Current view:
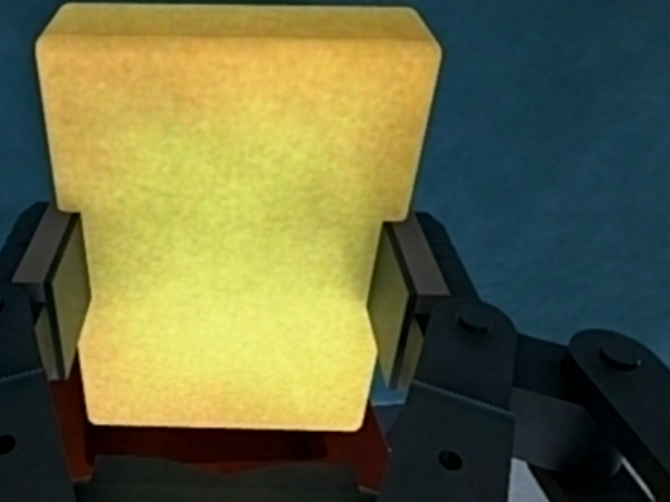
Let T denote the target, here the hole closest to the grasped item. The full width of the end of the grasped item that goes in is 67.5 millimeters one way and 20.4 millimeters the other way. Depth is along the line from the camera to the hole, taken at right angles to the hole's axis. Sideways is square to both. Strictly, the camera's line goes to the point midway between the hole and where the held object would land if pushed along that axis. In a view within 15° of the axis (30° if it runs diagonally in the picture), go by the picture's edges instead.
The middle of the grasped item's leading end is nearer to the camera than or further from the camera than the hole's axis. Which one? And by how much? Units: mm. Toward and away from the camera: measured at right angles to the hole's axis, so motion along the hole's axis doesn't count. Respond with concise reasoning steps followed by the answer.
Leading end at (224, 396), hole at (209, 424)
Gap along the axis ≈ 16.0 mm
Pushed straight in, it lands at (207, 428)
Its miss has a component of 4.0 px nearer to the camera
Scale that way ≈ 3.18 px/mm
Offset = 4.0 / 3.18 = 1.3 mm
So: 1.3 mm nearer
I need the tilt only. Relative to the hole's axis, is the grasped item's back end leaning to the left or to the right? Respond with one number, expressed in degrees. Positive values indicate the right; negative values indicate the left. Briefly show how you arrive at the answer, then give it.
Leading end at (224, 396)
50 mm back along its center line: (225, 246)
If it were straight, that would be at (295, 269)
The difference has a component of 72.6 px to the left
At about 4.72 px/mm, that's 72.6 / 4.72 = 15.4 mm
Its back end leans asin(15.4 / 50) = 18° that way, so its leading end points to the right
So: -18
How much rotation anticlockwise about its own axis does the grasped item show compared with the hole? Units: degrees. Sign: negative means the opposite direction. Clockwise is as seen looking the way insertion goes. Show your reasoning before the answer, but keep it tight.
Across its leading end, its midline runs from (96, 393) to (355, 400)
Matched to the hole, that would run from (93, 419) to (347, 376)
So it's rolled about 13° clockwise
So: -13
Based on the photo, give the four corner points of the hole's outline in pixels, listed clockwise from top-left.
(82, 389), (309, 390), (330, 458), (85, 467)
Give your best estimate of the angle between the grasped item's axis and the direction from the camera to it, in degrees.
38
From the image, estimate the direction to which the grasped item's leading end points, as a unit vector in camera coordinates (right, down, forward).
[0.01, 0.83, 0.56]
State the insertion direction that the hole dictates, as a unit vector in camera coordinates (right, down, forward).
[-0.29, 0.74, 0.61]
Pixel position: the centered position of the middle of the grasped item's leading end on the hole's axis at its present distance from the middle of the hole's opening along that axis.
(226, 393)
